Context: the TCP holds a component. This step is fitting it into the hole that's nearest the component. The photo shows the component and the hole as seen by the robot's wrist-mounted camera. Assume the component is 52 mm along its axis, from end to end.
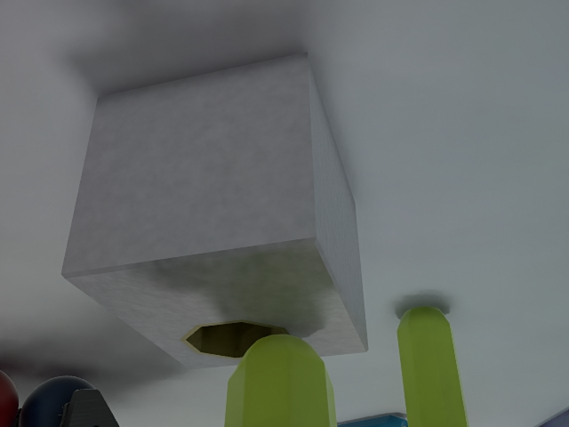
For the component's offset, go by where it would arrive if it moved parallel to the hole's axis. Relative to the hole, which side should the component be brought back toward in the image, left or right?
Left
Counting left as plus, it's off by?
-8.6 mm
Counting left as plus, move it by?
8.6 mm
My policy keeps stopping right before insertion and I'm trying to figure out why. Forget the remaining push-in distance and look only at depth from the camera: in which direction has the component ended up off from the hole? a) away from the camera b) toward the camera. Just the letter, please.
b
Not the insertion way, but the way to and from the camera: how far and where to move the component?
3.8 mm farther from the camera
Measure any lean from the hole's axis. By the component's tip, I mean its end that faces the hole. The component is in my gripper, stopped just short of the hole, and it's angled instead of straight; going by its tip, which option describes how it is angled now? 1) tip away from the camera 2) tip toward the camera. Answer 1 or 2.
1
